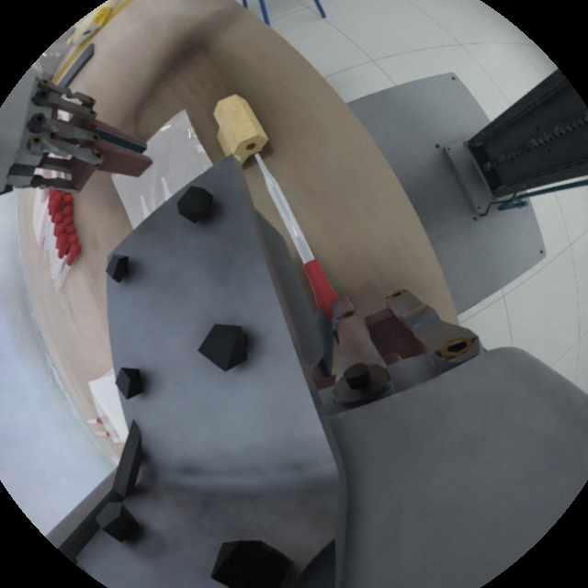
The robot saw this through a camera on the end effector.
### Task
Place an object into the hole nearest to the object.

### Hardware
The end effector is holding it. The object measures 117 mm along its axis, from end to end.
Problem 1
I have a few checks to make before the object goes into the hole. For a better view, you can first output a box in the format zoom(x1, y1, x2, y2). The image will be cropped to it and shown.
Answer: zoom(190, 110, 290, 210)
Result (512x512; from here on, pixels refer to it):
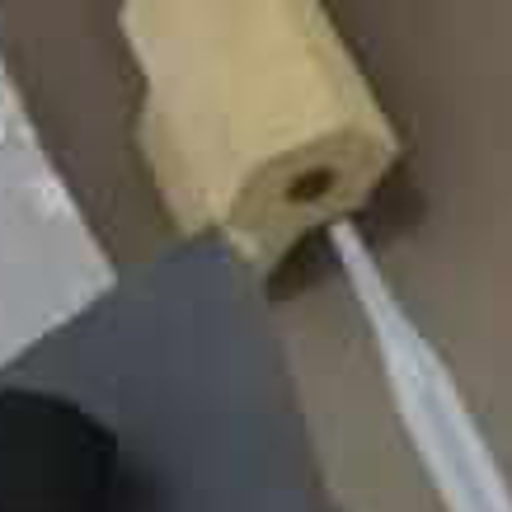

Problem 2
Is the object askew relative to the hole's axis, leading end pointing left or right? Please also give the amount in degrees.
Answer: 0°

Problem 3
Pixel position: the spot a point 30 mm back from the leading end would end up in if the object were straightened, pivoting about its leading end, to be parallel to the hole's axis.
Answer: (436, 417)

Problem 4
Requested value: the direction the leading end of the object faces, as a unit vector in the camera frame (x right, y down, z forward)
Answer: [-0.43, -0.90, -0.11]

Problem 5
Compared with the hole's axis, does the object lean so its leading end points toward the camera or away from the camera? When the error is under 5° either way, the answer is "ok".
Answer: ok

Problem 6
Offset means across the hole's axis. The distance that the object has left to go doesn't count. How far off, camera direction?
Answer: 2.9 mm too far from the camera.

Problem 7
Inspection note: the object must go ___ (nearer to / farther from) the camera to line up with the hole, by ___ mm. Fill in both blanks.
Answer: Nearer to, 2.9 mm

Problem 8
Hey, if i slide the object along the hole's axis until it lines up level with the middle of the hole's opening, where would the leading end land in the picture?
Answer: (321, 192)

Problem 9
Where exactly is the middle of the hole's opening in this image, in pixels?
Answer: (310, 186)

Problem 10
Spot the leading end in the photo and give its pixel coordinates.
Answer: (339, 227)

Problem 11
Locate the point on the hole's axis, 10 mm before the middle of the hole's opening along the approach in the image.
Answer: (340, 244)

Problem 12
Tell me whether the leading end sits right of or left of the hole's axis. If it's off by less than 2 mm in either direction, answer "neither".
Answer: neither
